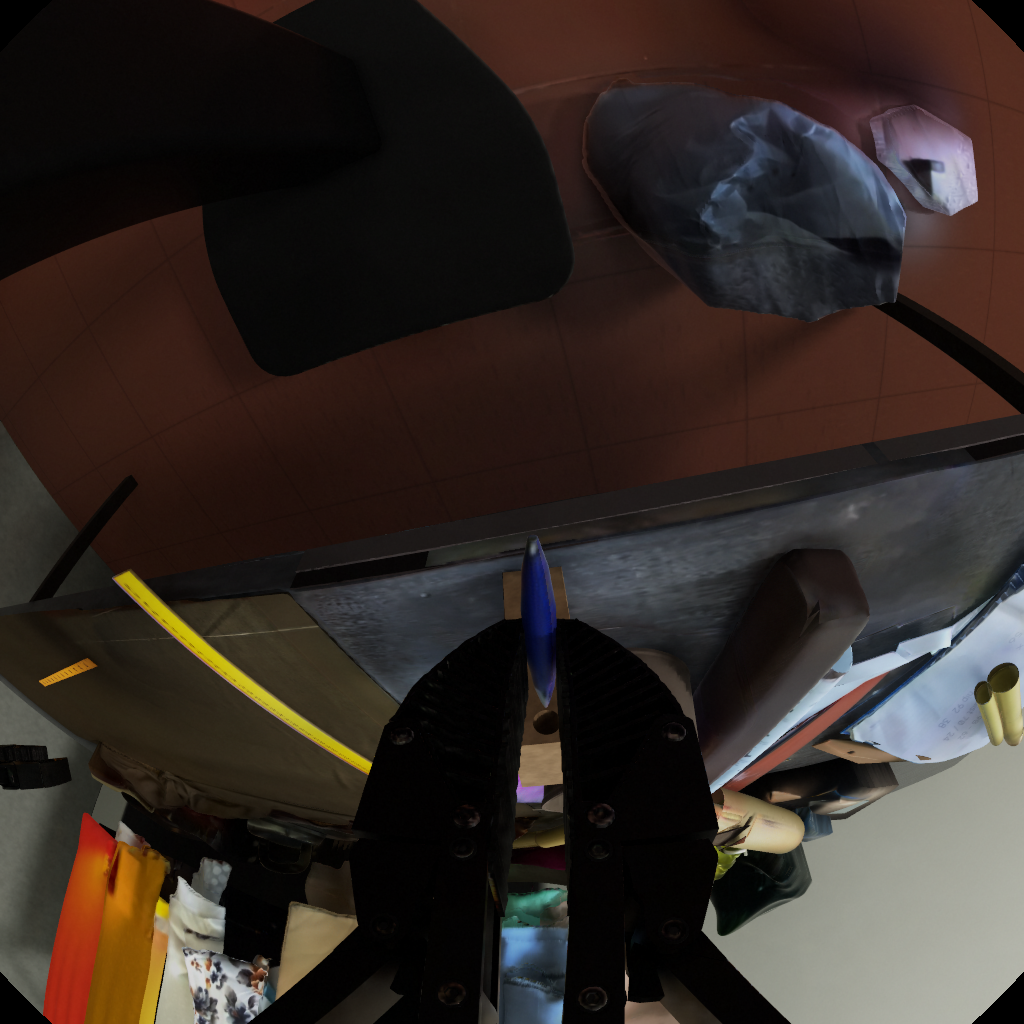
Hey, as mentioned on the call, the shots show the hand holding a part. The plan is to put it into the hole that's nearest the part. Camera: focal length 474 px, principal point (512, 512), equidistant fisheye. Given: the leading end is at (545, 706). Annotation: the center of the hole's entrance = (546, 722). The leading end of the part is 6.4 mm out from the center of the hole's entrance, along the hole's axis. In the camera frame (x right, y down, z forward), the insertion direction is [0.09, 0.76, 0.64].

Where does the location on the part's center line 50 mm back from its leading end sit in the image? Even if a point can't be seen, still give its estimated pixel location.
(540, 630)
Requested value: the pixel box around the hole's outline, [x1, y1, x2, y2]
[532, 709, 560, 734]
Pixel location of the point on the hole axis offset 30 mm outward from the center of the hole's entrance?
(543, 684)
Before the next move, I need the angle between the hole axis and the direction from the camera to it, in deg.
24°
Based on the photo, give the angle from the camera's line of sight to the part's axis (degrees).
25°
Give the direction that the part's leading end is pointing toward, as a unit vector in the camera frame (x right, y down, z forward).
[0.09, 0.75, 0.66]
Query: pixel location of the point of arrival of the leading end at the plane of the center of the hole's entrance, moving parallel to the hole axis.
(546, 713)
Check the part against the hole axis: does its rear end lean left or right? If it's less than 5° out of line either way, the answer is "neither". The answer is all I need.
neither
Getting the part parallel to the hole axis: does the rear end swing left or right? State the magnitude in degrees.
0°
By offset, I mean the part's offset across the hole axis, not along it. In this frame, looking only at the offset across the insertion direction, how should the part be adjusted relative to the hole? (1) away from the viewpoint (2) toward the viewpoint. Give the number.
2
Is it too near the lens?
No
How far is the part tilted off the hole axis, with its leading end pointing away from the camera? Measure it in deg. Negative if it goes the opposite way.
1
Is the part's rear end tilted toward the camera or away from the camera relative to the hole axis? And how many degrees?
toward, 1°
